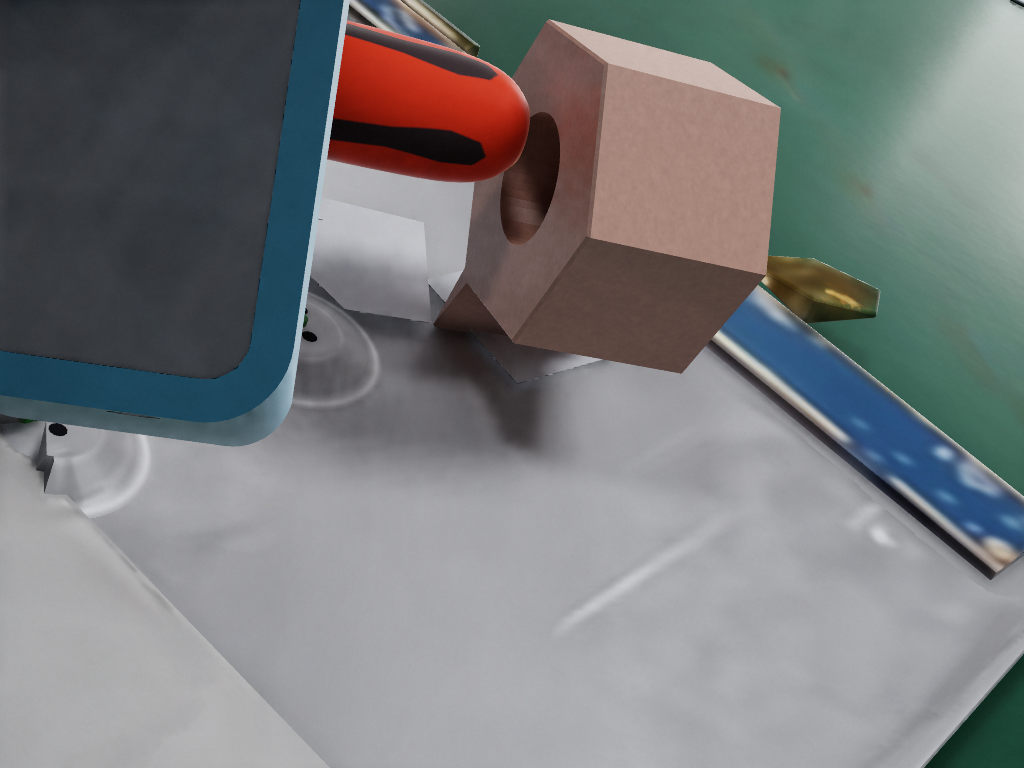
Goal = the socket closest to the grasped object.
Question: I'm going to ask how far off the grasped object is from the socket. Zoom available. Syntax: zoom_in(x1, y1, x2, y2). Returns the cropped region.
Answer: zoom_in(340, 0, 670, 330)
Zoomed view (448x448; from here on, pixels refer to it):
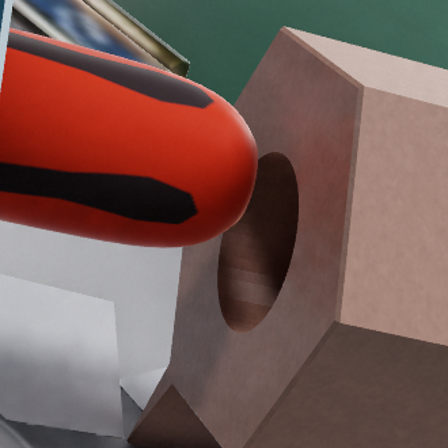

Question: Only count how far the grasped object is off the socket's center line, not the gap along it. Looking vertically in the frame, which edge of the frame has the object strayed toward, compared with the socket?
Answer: The top edge

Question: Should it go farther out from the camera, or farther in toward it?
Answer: Farther out from the camera, 1.2 mm.

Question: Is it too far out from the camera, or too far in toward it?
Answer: Too far in toward the camera, 1.2 mm.

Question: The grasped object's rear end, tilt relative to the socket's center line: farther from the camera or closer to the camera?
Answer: farther

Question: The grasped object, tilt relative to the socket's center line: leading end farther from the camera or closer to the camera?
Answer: closer
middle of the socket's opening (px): [256, 242]
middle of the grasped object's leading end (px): [247, 181]
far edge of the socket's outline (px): [222, 233]
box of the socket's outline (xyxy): [217, 152, 298, 332]
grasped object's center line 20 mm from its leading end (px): [116, 151]
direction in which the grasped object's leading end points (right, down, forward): [0.93, 0.17, 0.33]
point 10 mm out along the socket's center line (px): [195, 228]
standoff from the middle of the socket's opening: 4.2 mm
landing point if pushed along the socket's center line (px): [272, 187]
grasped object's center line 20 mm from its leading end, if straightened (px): [120, 151]
